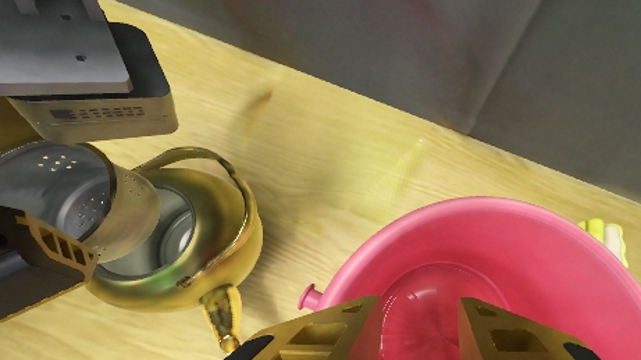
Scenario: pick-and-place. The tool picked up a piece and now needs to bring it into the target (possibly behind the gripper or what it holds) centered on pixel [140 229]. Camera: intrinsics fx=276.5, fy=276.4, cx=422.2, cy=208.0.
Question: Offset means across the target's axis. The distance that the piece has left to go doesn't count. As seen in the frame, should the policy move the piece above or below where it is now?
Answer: Below

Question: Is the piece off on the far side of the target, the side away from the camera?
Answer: No

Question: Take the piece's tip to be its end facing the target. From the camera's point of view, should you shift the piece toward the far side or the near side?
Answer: The far side
